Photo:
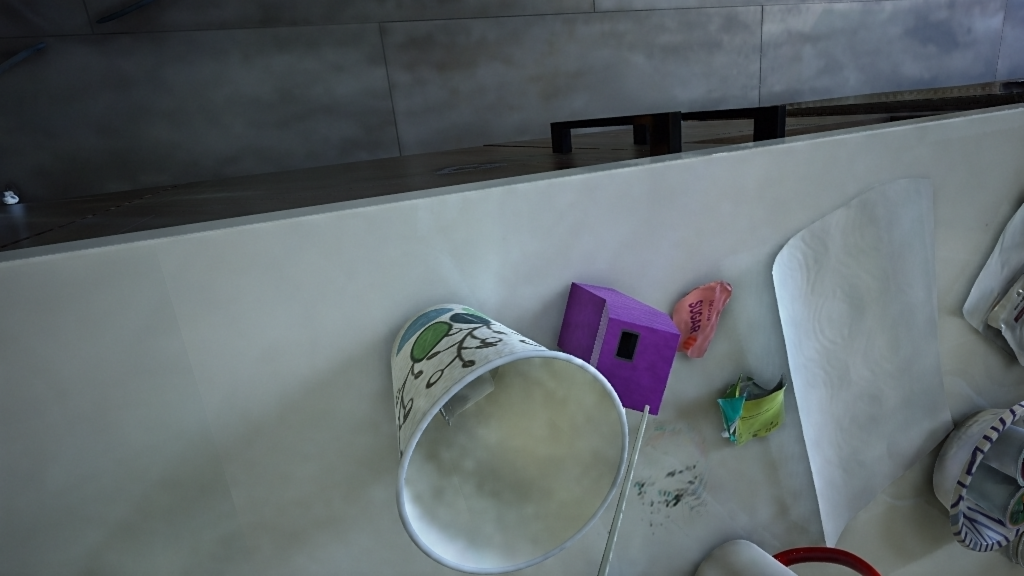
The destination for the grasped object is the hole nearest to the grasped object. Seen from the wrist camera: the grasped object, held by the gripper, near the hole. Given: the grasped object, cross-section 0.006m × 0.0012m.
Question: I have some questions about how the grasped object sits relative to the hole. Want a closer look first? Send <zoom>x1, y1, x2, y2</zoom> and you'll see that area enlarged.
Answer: <zoom>550, 290, 760, 500</zoom>
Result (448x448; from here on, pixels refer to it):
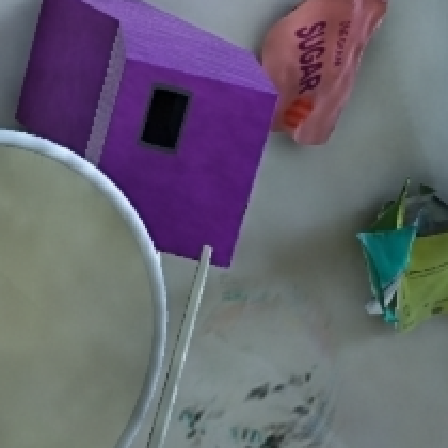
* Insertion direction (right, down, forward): [0.14, -0.17, 0.98]
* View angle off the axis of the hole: 16°
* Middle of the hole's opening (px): (164, 118)

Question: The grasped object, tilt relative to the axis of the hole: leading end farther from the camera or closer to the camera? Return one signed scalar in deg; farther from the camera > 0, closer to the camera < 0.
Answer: 5

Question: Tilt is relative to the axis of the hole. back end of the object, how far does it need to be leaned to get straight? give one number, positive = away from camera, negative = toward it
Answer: +5°
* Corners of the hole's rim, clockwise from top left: (155, 87), (189, 95), (174, 149), (140, 141)

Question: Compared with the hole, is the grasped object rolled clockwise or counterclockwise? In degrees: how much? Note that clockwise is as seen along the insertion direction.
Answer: Counterclockwise, 4°
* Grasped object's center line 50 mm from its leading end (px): (157, 437)
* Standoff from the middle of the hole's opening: 79.0 mm

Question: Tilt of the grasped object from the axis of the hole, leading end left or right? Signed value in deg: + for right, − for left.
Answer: 10

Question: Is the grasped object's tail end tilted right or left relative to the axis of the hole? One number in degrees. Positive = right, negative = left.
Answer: -10
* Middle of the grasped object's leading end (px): (204, 261)

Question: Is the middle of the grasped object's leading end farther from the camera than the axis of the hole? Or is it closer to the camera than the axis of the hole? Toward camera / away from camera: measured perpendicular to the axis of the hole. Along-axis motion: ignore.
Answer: Closer

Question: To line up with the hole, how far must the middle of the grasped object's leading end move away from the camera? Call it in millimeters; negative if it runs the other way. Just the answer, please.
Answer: 1.6
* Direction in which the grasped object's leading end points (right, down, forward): [0.33, -0.14, 0.93]
